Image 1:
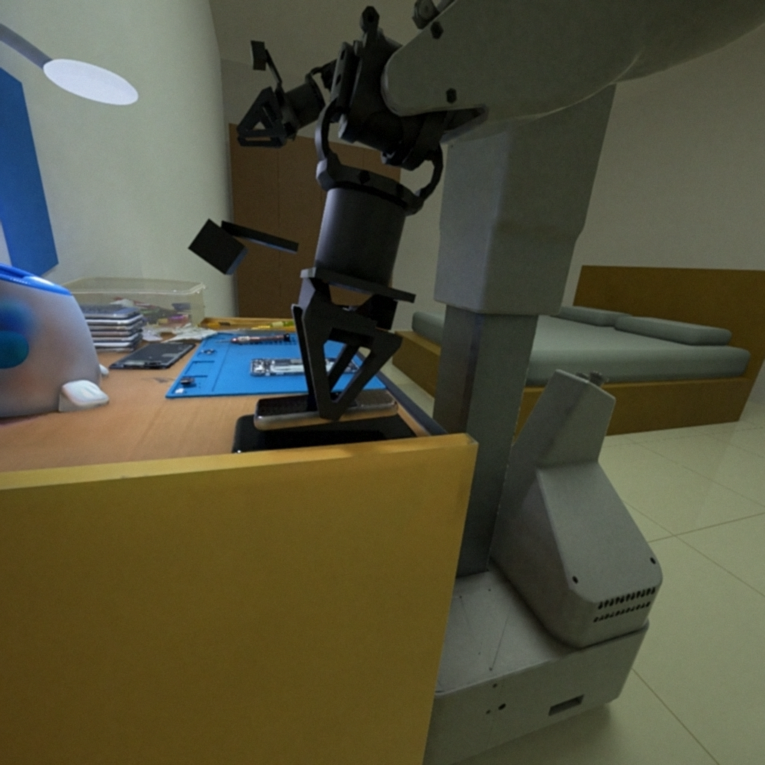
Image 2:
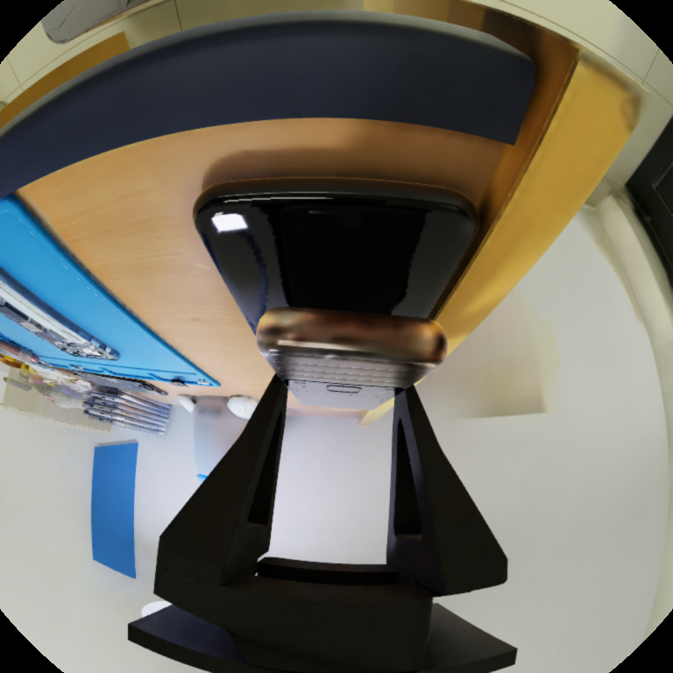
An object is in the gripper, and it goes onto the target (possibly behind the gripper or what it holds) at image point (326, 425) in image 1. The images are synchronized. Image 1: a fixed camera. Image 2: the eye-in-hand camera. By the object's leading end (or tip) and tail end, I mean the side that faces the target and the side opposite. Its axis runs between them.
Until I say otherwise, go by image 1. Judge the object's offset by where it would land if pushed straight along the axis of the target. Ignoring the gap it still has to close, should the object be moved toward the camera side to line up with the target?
No
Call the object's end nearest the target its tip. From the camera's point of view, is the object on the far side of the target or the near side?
The near side
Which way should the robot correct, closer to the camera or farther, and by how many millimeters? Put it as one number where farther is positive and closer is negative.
+4.4 mm
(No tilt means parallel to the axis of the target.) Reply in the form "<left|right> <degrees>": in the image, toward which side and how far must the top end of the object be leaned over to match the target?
right 4
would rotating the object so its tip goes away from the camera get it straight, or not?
yes
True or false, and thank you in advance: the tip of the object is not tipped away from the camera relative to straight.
True
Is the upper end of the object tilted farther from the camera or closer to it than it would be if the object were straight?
farther
